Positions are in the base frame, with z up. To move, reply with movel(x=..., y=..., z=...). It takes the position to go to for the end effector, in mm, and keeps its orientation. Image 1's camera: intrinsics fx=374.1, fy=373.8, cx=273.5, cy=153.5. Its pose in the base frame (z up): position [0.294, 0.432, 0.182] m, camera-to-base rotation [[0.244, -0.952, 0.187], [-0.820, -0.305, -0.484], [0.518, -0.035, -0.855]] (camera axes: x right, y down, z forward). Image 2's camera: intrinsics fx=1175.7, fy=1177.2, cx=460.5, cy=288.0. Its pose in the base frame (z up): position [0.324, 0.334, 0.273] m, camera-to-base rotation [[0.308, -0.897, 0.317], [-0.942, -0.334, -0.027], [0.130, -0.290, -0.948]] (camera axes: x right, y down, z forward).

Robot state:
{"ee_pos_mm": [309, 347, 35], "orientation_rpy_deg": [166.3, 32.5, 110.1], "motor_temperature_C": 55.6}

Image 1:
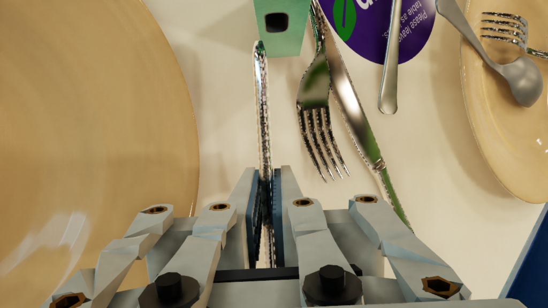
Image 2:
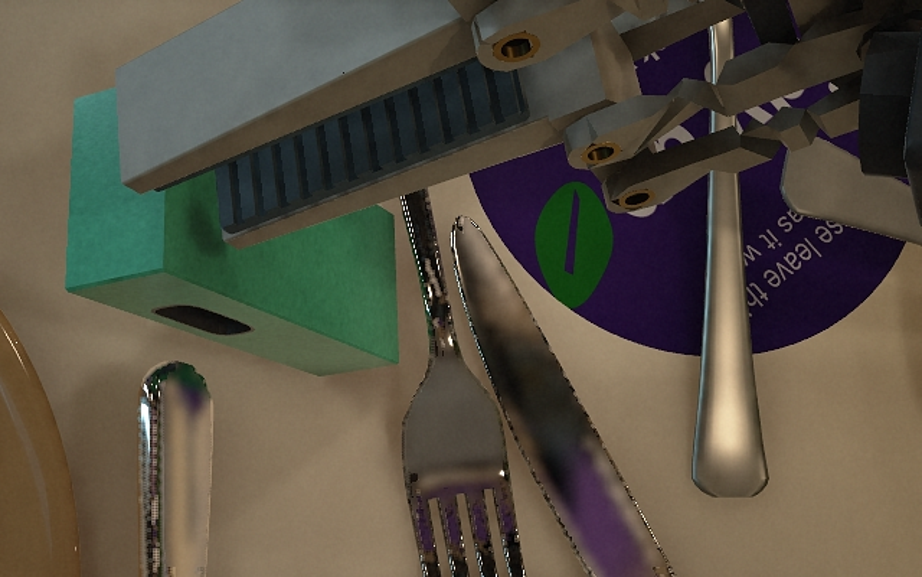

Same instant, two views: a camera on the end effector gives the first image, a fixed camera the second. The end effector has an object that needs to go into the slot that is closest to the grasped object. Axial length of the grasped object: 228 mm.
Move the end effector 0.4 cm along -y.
movel(x=309, y=343, z=35)
